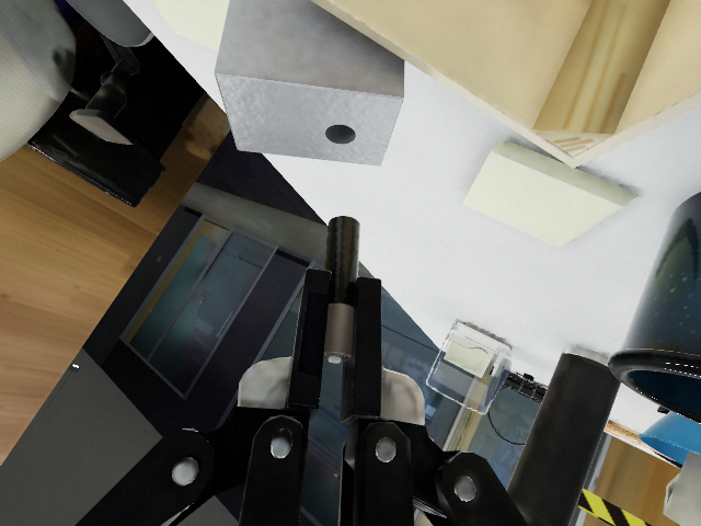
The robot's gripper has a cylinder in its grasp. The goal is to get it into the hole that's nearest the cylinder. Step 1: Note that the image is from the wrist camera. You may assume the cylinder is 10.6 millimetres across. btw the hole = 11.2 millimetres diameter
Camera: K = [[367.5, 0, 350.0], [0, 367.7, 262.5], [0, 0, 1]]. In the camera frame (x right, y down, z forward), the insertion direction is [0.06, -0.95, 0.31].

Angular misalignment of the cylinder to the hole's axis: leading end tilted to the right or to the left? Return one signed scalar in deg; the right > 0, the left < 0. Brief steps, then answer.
Leading end at x=344, y=224
30 mm back along its center line: x=338, y=311
If it were straight, that would be at x=338, y=314
The difference has a component of 0.6 px to the left
At about 3.35 px/mm, that's 0.6 / 3.35 = 0.2 mm
Its rear end leans asin(0.2 / 30) = 0° that way
Answer: 0

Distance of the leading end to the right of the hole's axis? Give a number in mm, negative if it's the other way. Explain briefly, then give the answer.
Leading end at x=344, y=224, hole at x=340, y=134
Gap along the axis ≈ 37.5 mm
Pushed straight in, it lands at x=350, y=129
Its miss has a component of 9.8 px to the right
Scale that way ≈ 2.74 px/mm
Offset = 9.8 / 2.74 = 3.6 mm
Answer: +3.6

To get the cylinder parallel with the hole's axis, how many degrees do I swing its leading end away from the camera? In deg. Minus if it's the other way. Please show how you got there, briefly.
If it were straight, the cylinder would be seen about 66° from end-on
It's seen about 58° from end-on
Its rear end leans 66 - 58 = 8° nearer to the camera, so its leading end points further from the camera
Answer: -8

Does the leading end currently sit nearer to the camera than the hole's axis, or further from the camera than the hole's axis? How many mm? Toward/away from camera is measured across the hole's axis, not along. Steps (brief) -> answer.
Leading end at x=344, y=224, hole at x=340, y=134
Gap along the axis ≈ 37.5 mm
Pushed straight in, it lands at x=350, y=129
Its miss has a component of 6.5 px nearer to the camera
Scale that way ≈ 1.77 px/mm
Offset = 6.5 / 1.77 = 3.7 mm
Answer: nearer, 3.7 mm
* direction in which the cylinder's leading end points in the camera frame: [0.05, -0.89, 0.45]
